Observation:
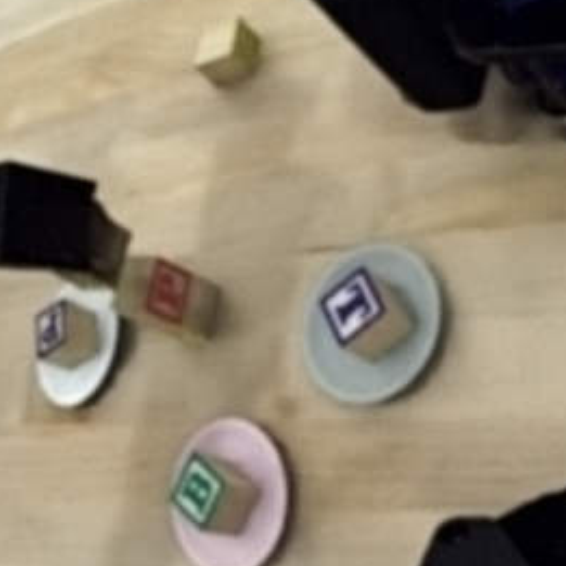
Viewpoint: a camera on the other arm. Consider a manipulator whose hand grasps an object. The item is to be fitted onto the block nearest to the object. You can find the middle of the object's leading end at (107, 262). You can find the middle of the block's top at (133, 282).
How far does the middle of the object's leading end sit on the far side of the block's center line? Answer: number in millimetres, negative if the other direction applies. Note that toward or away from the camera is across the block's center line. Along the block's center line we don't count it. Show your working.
Leading end at (107, 262), block at (133, 282)
Gap along the axis ≈ 19.1 mm
Pushed straight on, it lands at (132, 275)
Its miss has a component of 3.7 px farther from the camera
Scale that way ≈ 1.17 px/mm
Offset = 3.7 / 1.17 = 3.2 mm
So: +3.2
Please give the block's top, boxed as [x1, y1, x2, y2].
[109, 255, 158, 310]
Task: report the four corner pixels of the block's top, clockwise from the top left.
(121, 255), (158, 255), (145, 310), (109, 309)
